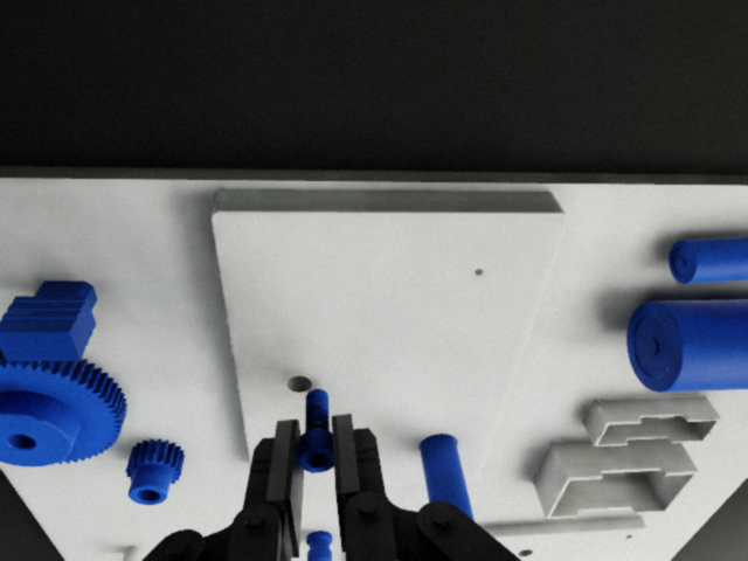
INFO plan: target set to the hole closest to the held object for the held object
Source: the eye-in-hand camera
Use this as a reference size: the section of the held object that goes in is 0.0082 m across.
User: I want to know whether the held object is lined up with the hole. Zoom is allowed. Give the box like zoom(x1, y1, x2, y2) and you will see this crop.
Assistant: zoom(250, 340, 370, 460)
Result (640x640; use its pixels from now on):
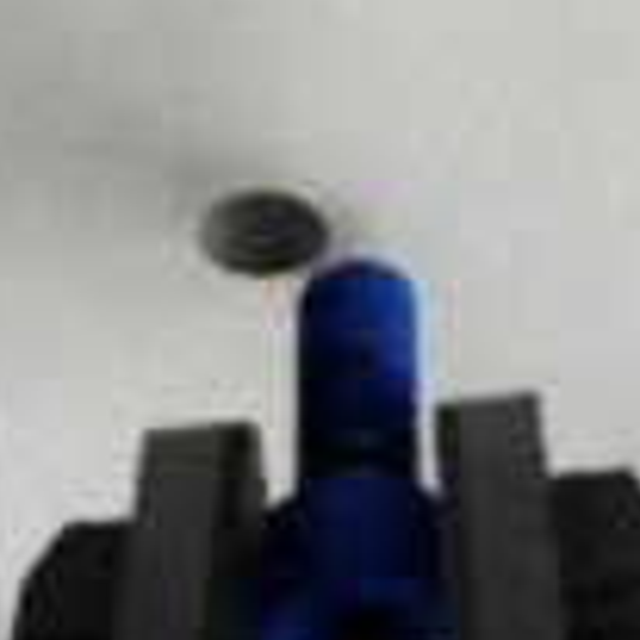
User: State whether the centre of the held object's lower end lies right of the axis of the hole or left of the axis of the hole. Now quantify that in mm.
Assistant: Right, 6.5 mm
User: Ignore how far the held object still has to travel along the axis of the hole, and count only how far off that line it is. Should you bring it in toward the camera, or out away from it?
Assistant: In toward the camera
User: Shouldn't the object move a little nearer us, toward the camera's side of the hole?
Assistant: Yes
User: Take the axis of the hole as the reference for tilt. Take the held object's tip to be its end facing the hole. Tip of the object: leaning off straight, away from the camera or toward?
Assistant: Away
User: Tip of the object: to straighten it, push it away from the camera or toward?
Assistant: Toward
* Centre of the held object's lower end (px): (355, 300)
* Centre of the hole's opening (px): (262, 236)
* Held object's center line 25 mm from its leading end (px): (359, 599)
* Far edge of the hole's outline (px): (262, 277)
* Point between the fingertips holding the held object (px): (357, 601)
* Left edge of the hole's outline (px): (196, 237)
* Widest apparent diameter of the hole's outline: 130 px
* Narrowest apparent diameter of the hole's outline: 83 px
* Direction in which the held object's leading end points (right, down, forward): [-0.10, -0.56, 0.82]
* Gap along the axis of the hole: 4.3 mm
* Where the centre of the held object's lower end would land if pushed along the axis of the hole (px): (355, 251)
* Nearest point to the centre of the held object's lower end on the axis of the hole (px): (260, 285)
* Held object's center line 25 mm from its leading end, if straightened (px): (357, 621)
